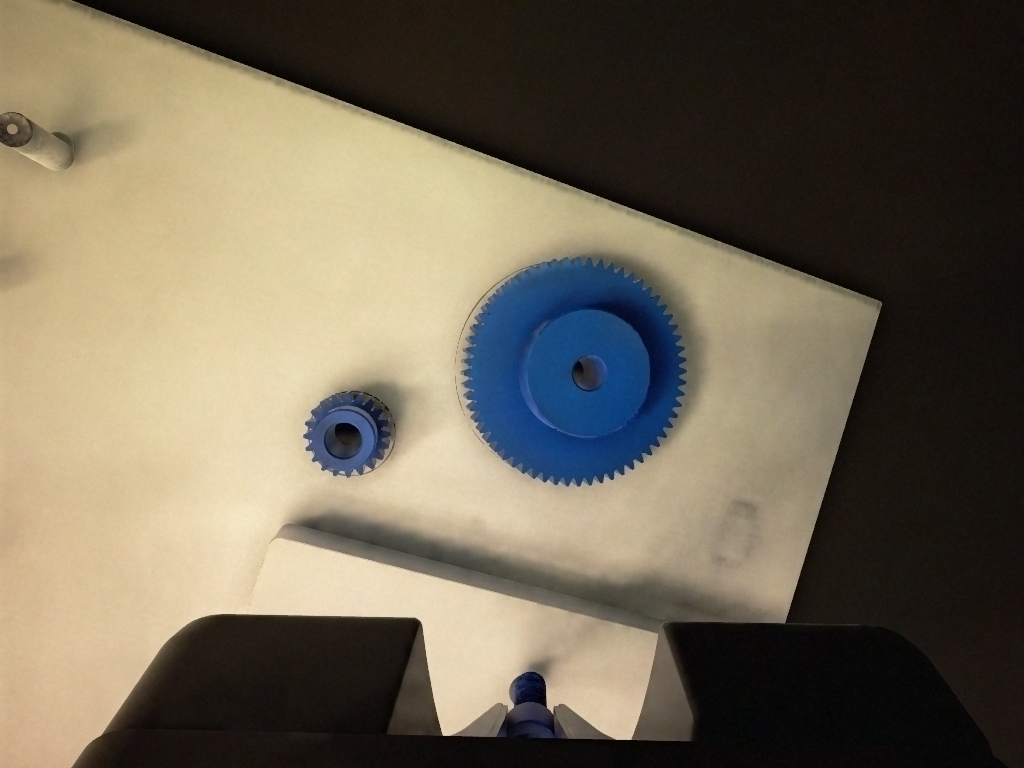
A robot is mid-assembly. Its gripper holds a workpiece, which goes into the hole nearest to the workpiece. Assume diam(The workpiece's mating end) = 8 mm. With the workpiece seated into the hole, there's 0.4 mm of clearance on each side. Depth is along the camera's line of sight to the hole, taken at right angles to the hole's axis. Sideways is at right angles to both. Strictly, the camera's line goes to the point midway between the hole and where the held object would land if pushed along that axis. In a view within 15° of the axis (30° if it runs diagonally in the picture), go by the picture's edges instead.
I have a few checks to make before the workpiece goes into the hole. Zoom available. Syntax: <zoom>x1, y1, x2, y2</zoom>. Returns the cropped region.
<zoom>480, 638, 610, 768</zoom>
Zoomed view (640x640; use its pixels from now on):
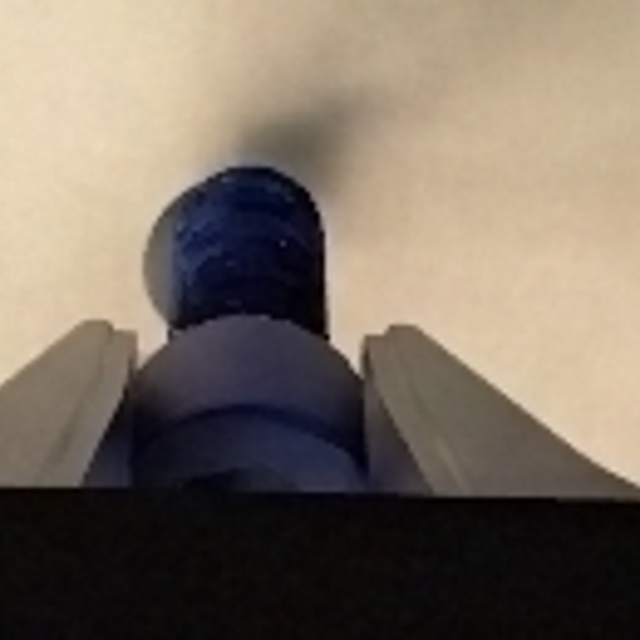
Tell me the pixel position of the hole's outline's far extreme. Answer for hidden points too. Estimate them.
(257,334)
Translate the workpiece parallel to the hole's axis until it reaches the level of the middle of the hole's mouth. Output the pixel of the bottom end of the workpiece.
(234,199)
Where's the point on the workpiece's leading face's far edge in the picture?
(275,306)
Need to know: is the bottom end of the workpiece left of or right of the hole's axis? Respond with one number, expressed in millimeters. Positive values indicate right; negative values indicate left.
1.5
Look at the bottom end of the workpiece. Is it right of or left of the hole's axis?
Right
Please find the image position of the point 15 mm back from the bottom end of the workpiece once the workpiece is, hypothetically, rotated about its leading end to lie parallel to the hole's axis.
(310,388)
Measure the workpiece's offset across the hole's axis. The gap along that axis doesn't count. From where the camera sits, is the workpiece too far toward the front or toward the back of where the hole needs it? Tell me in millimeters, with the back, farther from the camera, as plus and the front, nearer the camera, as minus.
-2.9 mm
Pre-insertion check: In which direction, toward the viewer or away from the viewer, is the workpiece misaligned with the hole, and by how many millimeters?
Toward the viewer, 2.9 mm
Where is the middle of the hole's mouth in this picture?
(228,259)
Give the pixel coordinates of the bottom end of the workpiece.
(248,234)
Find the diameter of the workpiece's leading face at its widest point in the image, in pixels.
155
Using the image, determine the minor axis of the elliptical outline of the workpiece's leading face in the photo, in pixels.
149
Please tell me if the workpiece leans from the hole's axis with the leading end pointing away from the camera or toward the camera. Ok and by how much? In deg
5° away
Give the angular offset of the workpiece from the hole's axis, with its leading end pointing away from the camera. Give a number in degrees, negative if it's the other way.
5
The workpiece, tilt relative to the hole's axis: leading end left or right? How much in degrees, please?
10° right
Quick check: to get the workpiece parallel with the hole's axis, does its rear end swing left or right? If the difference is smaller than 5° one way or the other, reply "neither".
Right
